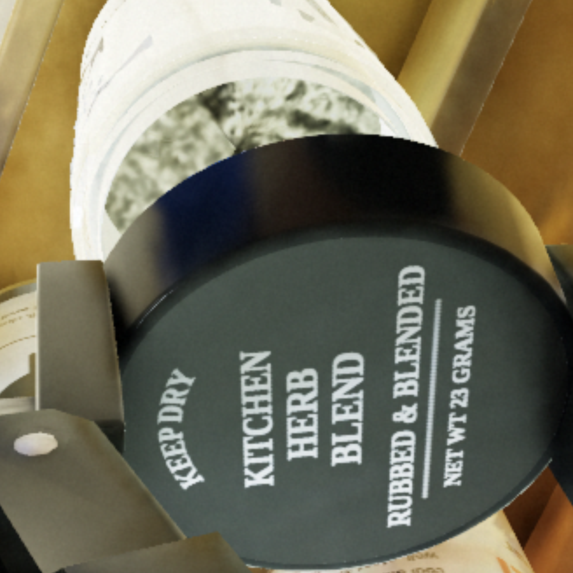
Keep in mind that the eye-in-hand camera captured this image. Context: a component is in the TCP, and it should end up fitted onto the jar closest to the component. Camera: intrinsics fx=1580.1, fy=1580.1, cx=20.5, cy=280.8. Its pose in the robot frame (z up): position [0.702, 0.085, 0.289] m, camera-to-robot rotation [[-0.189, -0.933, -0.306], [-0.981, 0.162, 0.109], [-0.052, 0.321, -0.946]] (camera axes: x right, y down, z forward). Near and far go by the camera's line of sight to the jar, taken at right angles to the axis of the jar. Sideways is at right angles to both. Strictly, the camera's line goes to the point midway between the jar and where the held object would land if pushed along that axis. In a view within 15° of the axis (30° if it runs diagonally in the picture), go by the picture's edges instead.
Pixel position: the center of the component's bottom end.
(315, 322)
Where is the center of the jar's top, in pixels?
(265, 242)
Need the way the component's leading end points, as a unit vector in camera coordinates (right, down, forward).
[-0.02, -0.63, 0.77]
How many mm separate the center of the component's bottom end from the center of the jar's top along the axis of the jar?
21.6 mm
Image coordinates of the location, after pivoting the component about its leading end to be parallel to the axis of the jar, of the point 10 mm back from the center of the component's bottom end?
(327, 357)
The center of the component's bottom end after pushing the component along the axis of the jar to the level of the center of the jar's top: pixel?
(292, 260)
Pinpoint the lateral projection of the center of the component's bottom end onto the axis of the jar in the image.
(284, 302)
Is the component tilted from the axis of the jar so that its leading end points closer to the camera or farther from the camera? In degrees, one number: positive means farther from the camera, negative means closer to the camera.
-20.7
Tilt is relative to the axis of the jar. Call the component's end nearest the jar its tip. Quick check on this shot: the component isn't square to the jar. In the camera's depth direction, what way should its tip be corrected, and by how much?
Away from the camera, 20.7°
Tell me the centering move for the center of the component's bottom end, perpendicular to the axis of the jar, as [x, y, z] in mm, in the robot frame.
[2.8, 2.9, 0.0]
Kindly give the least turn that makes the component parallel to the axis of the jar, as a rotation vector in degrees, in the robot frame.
[0, 21, 0]
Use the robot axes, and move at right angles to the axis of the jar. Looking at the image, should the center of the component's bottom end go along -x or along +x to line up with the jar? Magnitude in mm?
+x, 2.8 mm
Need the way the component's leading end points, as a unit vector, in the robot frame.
[0.36, 0.00, -0.93]
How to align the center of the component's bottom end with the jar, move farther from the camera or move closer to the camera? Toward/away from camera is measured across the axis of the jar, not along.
closer
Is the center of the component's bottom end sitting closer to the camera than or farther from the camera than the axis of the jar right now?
farther
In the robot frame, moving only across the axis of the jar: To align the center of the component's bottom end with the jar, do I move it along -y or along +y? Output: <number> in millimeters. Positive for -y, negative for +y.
-2.9
